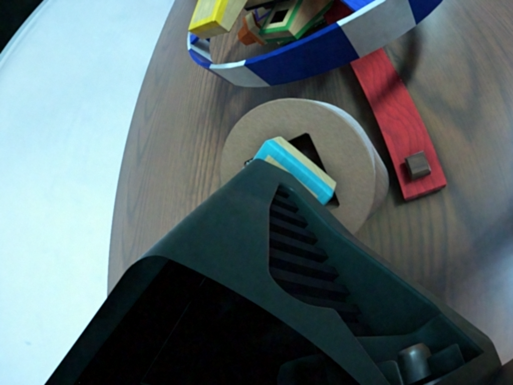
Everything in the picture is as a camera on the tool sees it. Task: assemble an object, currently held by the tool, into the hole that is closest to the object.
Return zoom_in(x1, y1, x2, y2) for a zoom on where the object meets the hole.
zoom_in(200, 80, 370, 250)
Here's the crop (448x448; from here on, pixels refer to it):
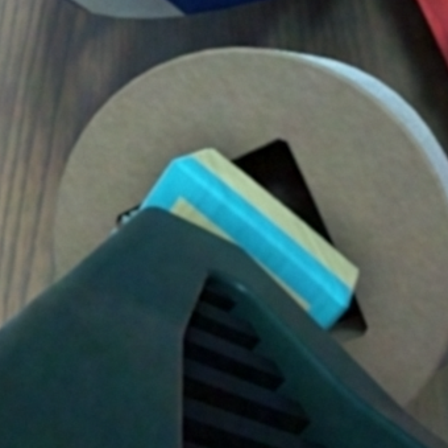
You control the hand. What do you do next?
Roll the object 27 degrees clockwise, as seen from its back end. Then slide it straight in.
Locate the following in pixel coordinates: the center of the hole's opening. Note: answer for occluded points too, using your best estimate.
[236, 272]
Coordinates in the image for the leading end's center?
[229, 277]
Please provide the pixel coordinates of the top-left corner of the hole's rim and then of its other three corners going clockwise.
[112, 217], [284, 134], [370, 333], [194, 389]
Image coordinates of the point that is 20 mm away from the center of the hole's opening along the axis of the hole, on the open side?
[193, 310]
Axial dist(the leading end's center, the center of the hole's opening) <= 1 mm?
no
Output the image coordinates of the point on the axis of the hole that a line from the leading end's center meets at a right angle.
[230, 278]
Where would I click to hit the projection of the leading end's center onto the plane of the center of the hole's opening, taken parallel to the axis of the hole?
[236, 271]
